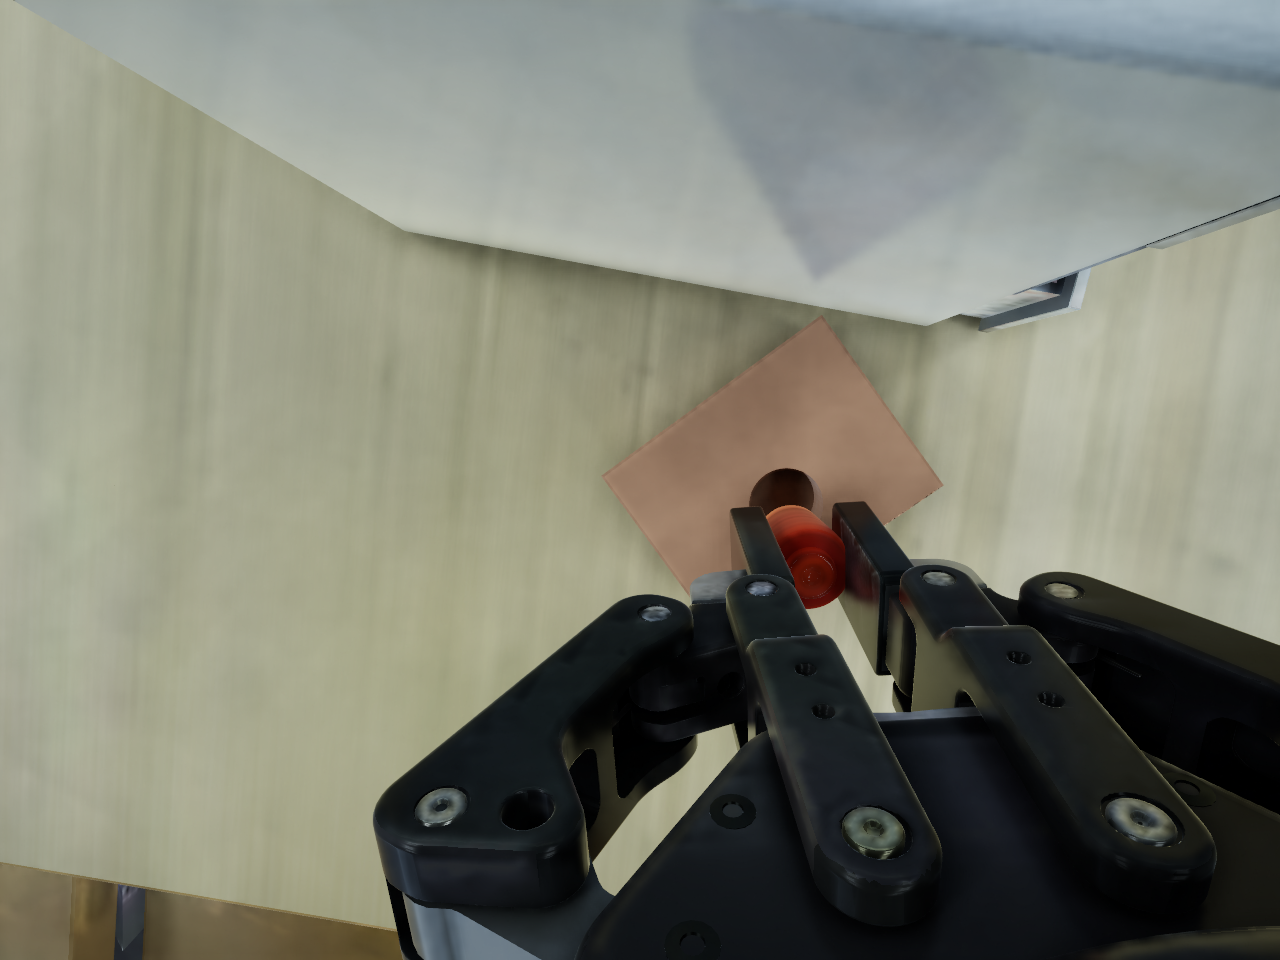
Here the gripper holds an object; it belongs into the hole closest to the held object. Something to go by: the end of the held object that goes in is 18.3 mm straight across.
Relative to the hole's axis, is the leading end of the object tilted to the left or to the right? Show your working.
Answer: Leading end at x=789, y=535
20 mm back along its center line: x=805, y=563
If it were straight, that would be at x=799, y=550
The difference has a component of 5.6 px to the right
At about 4.62 px/mm, that's 5.6 / 4.62 = 1.2 mm
Its rear end leans asin(1.2 / 20) = 3° that way, so its leading end points to the left
=> left
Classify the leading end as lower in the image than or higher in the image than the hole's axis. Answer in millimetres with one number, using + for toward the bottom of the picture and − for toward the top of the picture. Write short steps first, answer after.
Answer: Leading end at x=789, y=535, hole at x=786, y=504
Gap along the axis ≈ 10.7 mm
Pushed straight in, it lands at x=785, y=528
Its miss has a component of 23.6 px toward the bottom of the picture
Scale that way ≈ 3.82 px/mm
Offset = 23.6 / 3.82 = 6.2 mm
=> 6.2
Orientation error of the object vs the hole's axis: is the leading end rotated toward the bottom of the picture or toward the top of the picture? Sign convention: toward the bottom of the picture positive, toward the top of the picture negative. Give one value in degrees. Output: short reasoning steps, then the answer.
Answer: Leading end at x=789, y=535
20 mm back along its center line: x=805, y=563
If it were straight, that would be at x=799, y=550
The difference has a component of 12.9 px toward the bottom of the picture
At about 4.49 px/mm, that's 12.9 / 4.49 = 2.9 mm
Its rear end leans asin(2.9 / 20) = 8° that way, so its leading end points toward the top of the picture
=> -8
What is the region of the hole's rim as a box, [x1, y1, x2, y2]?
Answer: [749, 468, 823, 540]
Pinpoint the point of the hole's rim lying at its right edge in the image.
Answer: x=823, y=505
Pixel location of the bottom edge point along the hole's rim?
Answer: x=785, y=540
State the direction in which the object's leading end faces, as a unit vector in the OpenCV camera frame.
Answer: [0.02, -0.24, 0.97]
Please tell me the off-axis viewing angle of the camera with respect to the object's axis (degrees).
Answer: 20
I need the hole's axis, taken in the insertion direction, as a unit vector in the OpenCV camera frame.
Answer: [0.09, -0.10, 0.99]
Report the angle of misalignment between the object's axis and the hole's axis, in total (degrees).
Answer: 9
